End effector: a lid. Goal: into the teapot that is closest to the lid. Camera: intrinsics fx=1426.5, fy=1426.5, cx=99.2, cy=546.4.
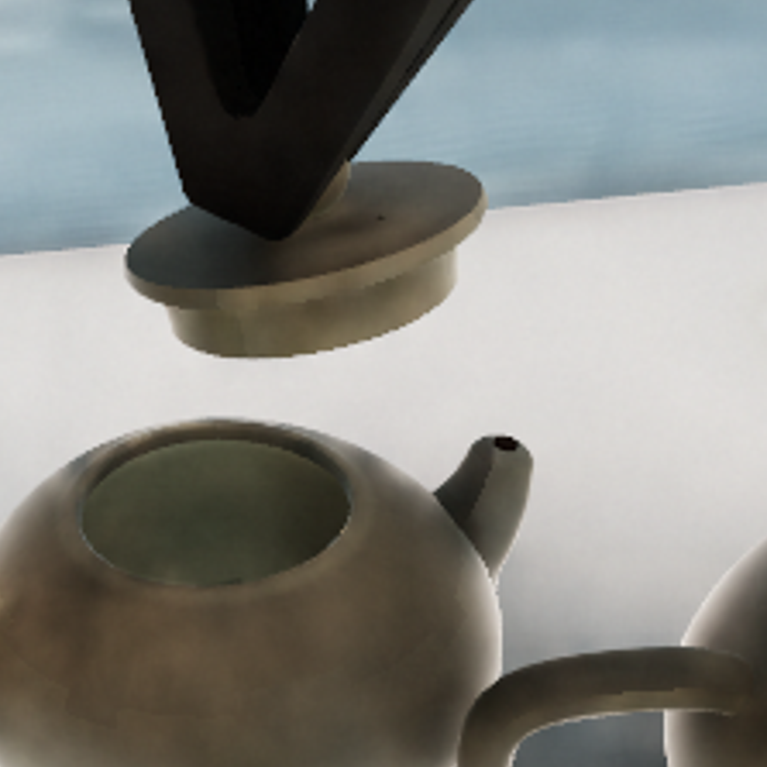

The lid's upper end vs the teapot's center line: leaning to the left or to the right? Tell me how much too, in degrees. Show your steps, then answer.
Lower end at [312, 300]
10 mm back along its center line: [299, 224]
If it were straight, that would be at [310, 225]
The difference has a component of 10.8 px to the left
At about 8.3 px/mm, that's 10.8 / 8.3 = 1.3 mm
Its upper end leans asin(1.3 / 10) = 7° that way, so its lower end points to the right
Final answer: left, 7°

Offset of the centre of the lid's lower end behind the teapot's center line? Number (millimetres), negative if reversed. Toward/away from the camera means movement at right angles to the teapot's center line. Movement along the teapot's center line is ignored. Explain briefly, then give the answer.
Lower end at [312, 300], teapot at [211, 500]
Gap along the axis ≈ 33.6 mm
Pushed straight in, it lands at [318, 519]
Its miss has a component of 25.1 px toward the viewer
Scale that way ≈ 4.01 px/mm
Offset = 25.1 / 4.01 = 6.3 mm
Final answer: -6.3

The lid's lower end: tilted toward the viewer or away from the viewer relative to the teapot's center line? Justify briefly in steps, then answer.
If it were straight, the lid would be seen about 64° from end-on
It's seen about 70° from end-on
Its upper end leans 70 - 64 = 6° away from the viewer, so its lower end points toward the viewer
Final answer: toward
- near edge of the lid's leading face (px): [319, 354]
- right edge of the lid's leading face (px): [459, 271]
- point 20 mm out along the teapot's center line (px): [201, 378]
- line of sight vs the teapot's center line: 56°
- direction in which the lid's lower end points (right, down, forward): [0.23, 0.85, 0.46]
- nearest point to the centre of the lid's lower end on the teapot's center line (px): [194, 287]
